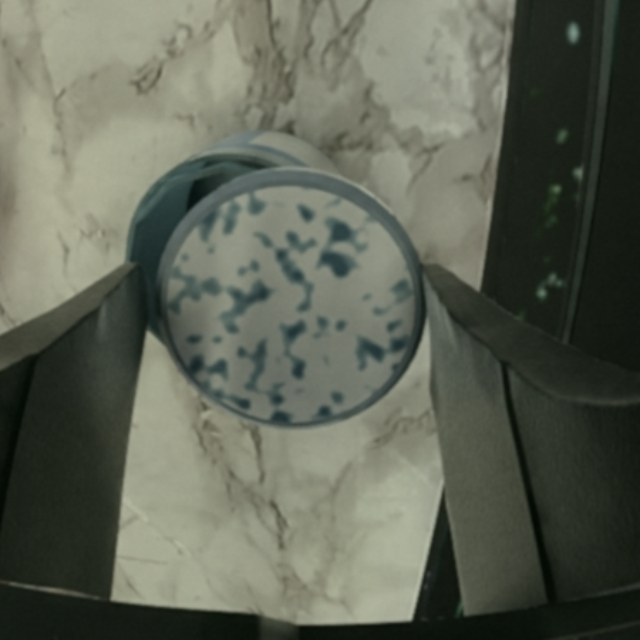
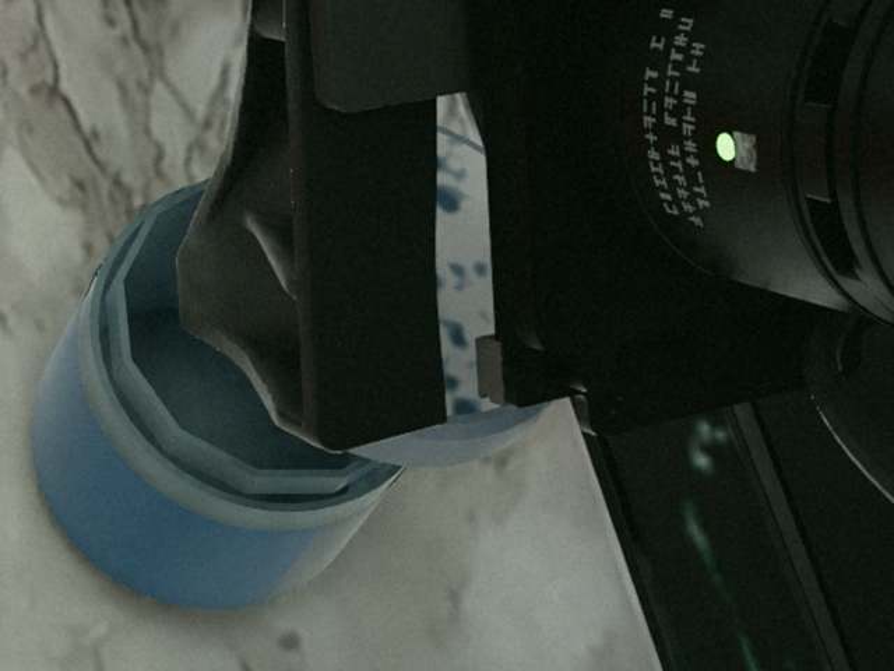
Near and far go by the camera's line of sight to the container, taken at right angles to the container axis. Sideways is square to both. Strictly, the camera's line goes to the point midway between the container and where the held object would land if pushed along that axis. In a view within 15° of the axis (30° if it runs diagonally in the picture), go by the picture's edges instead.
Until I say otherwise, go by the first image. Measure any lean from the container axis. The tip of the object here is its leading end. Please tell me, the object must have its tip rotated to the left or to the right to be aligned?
To the right.
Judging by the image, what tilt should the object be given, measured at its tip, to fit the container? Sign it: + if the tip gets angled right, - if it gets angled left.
2°
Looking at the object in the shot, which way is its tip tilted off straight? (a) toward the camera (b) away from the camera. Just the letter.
b
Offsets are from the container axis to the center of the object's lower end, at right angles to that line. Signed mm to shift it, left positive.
17 mm
